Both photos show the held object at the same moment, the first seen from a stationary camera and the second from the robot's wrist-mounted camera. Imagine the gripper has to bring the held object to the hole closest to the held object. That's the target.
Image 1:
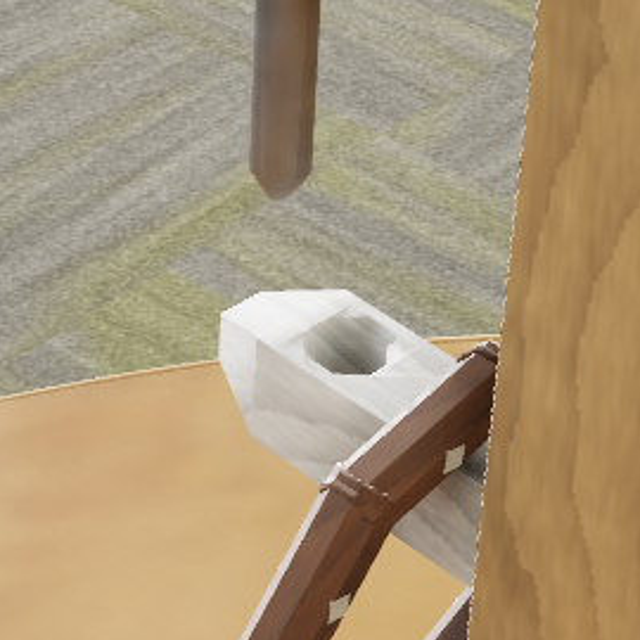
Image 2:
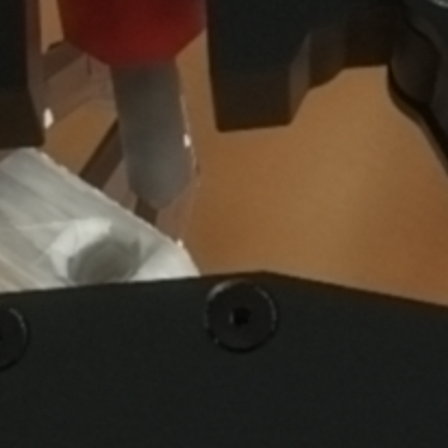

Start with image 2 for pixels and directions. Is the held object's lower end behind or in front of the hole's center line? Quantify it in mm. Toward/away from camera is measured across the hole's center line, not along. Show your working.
Image 2: leading end at (161, 200), hole at (96, 255)
Image 1: leading end at (279, 194), hole at (351, 345)
Let g be the gap along the axis, d the offset away from image 2's camera, and s the offset to the right in image 2
s ≈ 7.6 mm
In image 2 it looks 4.0 mm out along the axis: 0.53 g + 0.84 d - 0.03 s = 4.0
In image 1 it looks 14.2 mm out along the axis: 0.8 g - 0.6 d - 0.07 s = 14.2
Solving: g = 15.1 mm, d = -4.5 mm
Answer: 4.5 mm in front
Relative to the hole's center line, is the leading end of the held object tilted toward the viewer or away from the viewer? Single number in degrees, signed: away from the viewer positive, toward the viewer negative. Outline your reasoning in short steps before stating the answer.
If it were straight, the held object would be seen about 34° from end-on
It's seen about 38° from end-on
Its upper end leans 38 - 34 = 4° away from the viewer, so its leading end points toward the viewer
Answer: -4
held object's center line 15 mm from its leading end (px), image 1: (285, 68)
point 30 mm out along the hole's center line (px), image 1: (369, 88)
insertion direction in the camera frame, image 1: [-0.08, 0.78, 0.62]
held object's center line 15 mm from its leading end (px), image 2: (148, 102)
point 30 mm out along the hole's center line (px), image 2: (61, 87)
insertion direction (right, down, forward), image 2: [0.07, 0.58, 0.81]
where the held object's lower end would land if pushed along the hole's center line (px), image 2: (173, 278)
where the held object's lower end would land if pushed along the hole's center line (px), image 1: (273, 318)
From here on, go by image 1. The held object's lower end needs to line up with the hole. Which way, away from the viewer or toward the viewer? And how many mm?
3.7 mm toward
